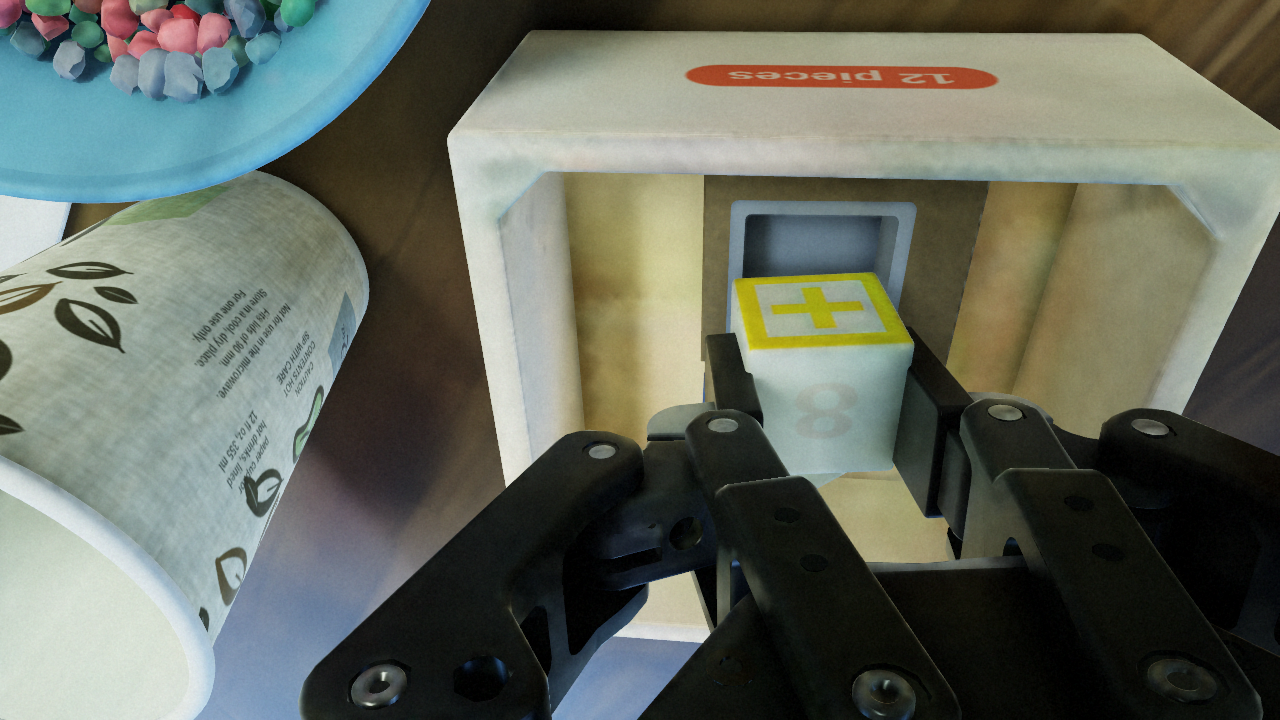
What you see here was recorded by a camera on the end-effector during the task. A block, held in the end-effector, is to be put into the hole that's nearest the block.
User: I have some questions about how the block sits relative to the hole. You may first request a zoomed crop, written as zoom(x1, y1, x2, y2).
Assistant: zoom(580, 70, 970, 460)
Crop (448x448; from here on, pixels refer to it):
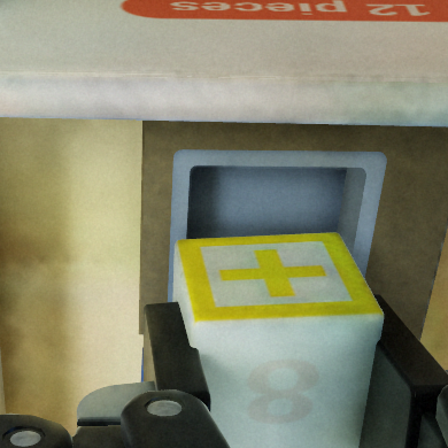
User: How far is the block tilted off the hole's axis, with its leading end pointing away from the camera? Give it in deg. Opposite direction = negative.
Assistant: 2
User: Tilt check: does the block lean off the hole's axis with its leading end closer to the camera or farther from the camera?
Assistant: Farther
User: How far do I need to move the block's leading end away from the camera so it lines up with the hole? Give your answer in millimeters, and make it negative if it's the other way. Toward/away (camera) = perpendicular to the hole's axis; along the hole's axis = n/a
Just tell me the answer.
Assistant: -9.8
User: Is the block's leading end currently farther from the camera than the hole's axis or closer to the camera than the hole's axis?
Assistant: Farther
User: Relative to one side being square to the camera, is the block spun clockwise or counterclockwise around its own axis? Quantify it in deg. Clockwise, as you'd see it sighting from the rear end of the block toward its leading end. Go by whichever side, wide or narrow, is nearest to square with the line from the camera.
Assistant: Clockwise, 19 degrees
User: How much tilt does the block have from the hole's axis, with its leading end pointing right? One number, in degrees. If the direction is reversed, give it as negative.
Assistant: -7
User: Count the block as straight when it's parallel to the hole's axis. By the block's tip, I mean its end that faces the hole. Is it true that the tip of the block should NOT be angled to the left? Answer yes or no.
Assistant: yes
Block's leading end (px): (251,304)
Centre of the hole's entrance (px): (269,242)
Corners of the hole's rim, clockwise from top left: (190,164), (367,167), (342,313), (182,307)
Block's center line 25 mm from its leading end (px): (277,383)
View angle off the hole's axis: 31 degrees
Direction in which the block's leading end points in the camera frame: [-0.01, -0.54, 0.84]
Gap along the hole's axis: 5.3 mm
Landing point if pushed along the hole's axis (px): (249,288)
